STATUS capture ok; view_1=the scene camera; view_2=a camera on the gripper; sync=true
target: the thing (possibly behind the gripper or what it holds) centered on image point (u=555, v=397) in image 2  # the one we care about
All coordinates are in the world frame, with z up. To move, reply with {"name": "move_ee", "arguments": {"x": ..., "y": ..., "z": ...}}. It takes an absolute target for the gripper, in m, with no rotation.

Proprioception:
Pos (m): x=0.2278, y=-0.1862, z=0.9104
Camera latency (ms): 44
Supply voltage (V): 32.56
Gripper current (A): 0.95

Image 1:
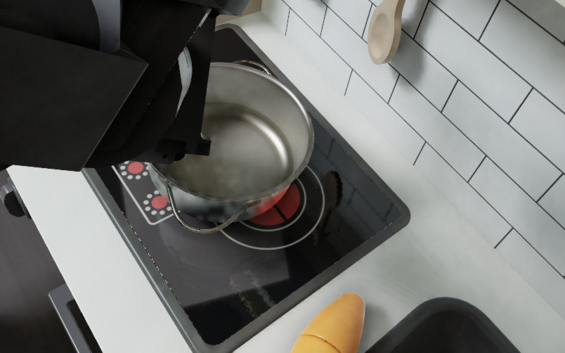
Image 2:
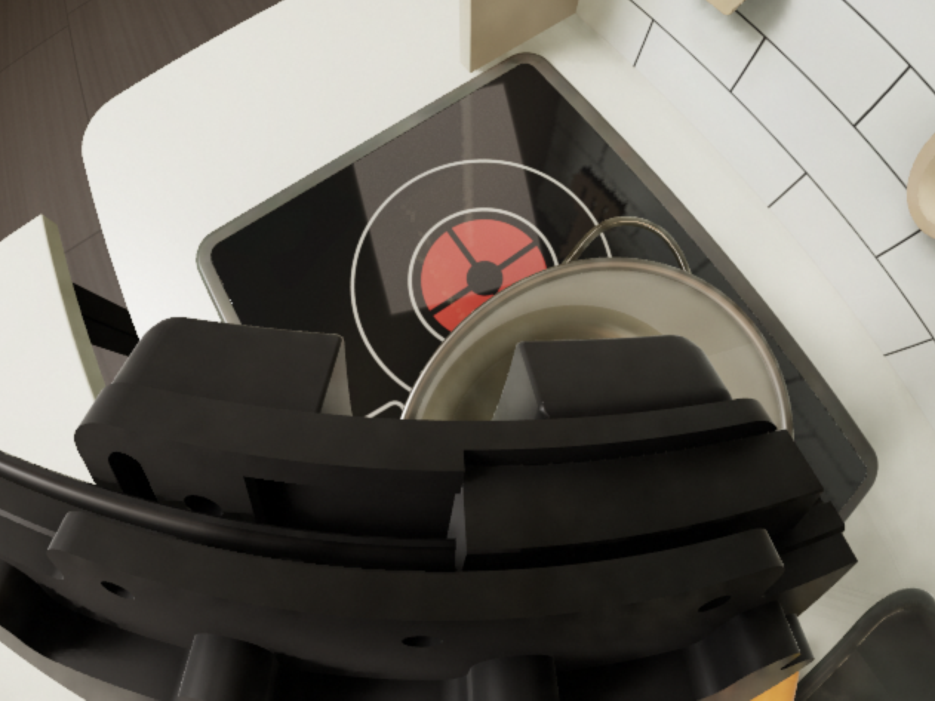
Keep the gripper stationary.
{"name": "move_ee", "arguments": {"x": 0.2278, "y": -0.1862, "z": 0.9104}}
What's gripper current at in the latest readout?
0.95 A
